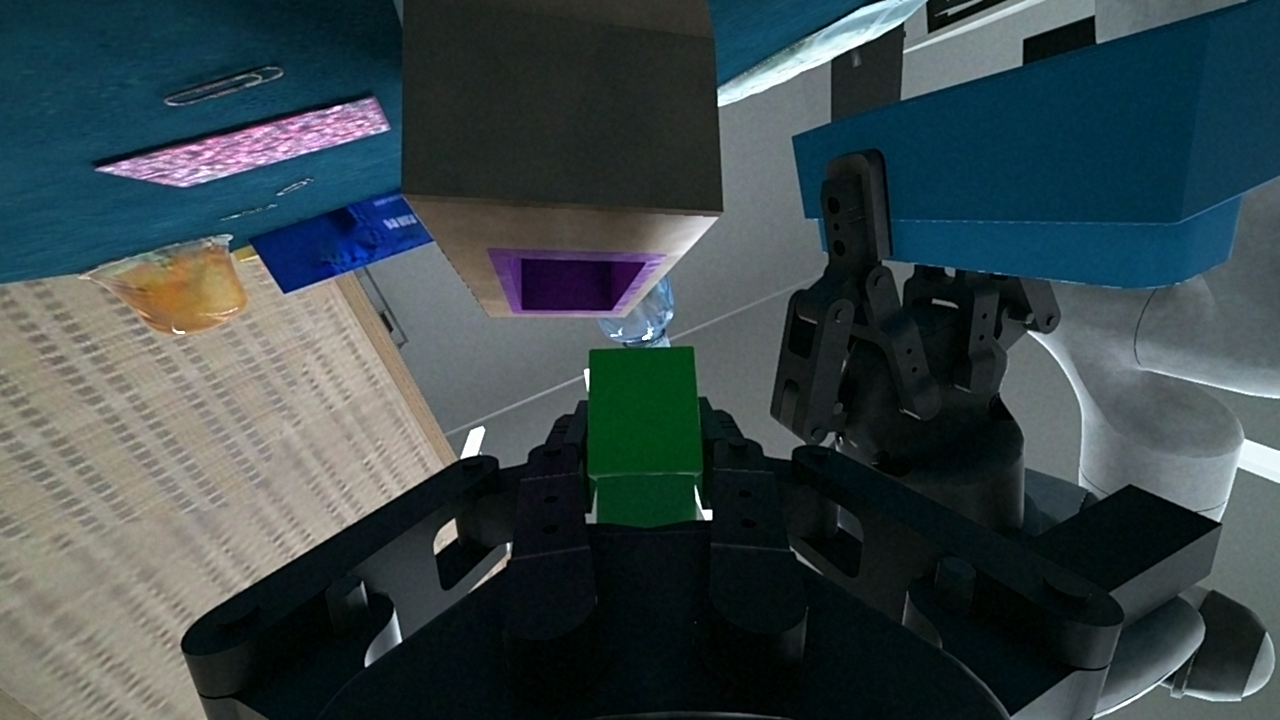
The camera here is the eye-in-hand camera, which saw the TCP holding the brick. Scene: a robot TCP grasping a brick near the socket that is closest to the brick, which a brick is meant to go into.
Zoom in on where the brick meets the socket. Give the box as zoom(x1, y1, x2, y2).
zoom(410, 110, 840, 540)
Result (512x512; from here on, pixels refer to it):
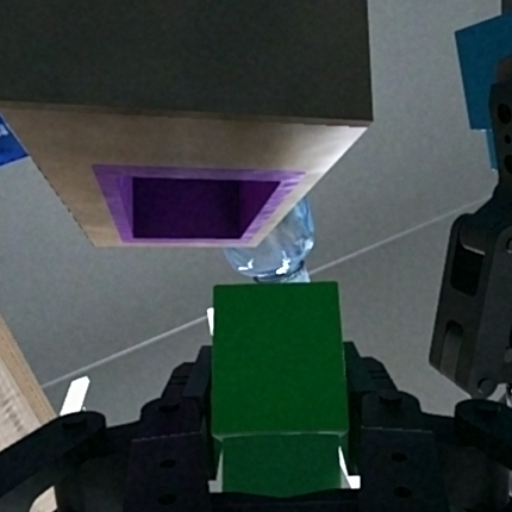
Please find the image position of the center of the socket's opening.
(192, 215)
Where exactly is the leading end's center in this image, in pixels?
(276, 319)
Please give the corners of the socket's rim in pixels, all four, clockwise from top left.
(114, 176), (282, 181), (240, 239), (132, 238)
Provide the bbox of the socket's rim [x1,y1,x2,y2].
[114, 176, 282, 239]
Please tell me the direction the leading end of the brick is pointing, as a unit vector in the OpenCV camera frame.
[-0.03, -0.94, 0.33]
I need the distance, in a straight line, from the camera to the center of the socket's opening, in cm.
15.0 cm
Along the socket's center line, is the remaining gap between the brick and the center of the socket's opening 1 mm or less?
no
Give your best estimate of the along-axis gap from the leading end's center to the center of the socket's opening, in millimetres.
29.0 mm
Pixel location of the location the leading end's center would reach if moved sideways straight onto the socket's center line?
(195, 320)
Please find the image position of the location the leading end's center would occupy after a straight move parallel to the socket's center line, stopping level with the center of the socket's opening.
(273, 223)
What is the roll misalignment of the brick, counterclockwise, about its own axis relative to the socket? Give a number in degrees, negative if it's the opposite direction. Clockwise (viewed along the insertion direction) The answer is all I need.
12
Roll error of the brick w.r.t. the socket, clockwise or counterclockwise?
counterclockwise
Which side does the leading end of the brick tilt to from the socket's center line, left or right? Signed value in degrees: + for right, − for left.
1
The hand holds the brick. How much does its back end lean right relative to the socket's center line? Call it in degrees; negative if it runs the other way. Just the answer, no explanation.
-1
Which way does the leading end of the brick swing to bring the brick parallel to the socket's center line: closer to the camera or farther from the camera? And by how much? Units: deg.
closer, 15°
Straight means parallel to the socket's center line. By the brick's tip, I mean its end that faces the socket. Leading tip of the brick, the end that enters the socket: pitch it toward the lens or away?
Toward the lens
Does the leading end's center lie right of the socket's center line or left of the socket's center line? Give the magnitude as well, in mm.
right, 23.1 mm
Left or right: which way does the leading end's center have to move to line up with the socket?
left
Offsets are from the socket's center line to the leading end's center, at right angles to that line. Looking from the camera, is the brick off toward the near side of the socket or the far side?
Far side
